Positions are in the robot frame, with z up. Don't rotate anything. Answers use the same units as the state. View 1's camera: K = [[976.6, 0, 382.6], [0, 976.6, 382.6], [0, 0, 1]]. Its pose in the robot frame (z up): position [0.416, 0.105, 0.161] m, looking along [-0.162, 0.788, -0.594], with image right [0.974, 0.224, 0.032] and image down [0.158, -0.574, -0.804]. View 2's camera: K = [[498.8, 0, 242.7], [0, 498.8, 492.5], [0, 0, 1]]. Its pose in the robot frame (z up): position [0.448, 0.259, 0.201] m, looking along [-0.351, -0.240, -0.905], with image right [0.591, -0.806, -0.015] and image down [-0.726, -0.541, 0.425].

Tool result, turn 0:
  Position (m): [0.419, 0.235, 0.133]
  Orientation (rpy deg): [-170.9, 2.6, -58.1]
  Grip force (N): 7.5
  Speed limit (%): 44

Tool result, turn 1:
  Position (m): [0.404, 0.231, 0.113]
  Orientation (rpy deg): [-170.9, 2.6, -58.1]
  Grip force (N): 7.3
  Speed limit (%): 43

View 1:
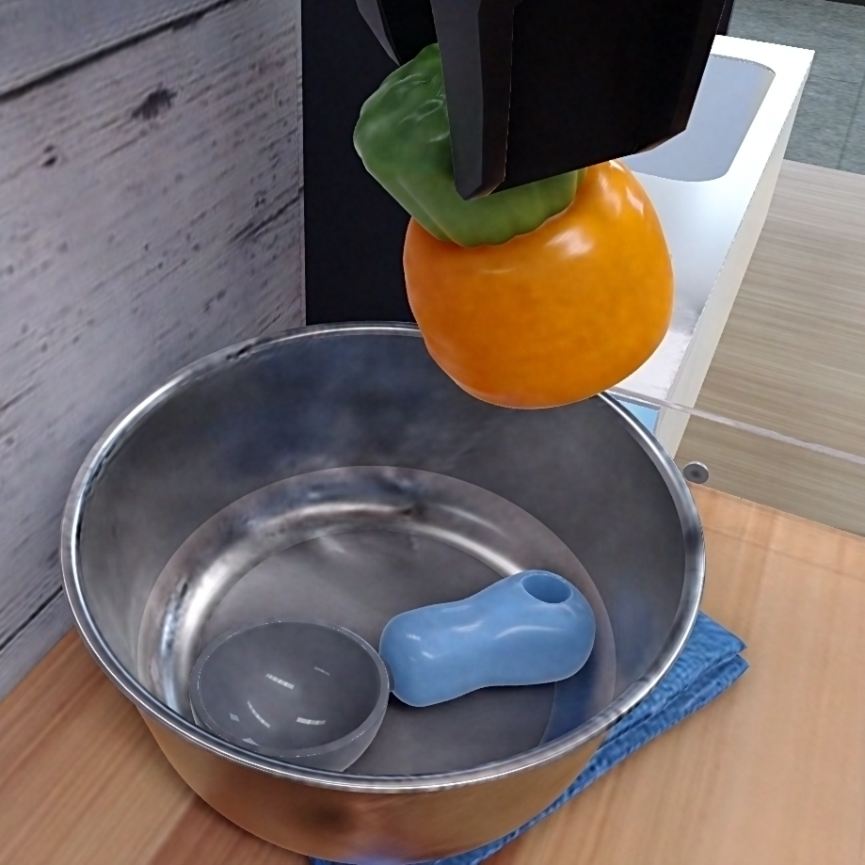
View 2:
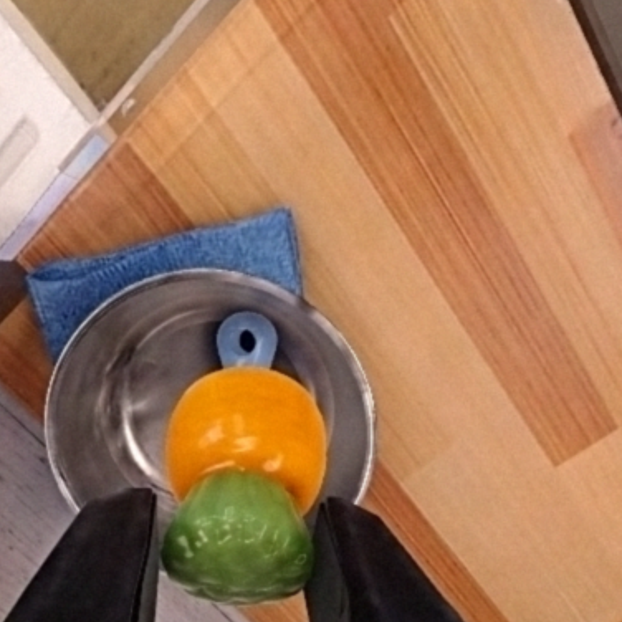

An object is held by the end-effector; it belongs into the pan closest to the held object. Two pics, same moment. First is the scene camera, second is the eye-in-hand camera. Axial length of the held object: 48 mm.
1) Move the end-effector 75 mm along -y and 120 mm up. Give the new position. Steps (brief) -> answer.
Now at [0.404, 0.231, 0.113]
Move by [0.000, -0.075, 0.120]
x: 0.404 + 0.000 = 0.404
y: 0.231 - 0.075 = 0.156
z: 0.113 + 0.120 = 0.233
Answer: [0.404, 0.156, 0.233]
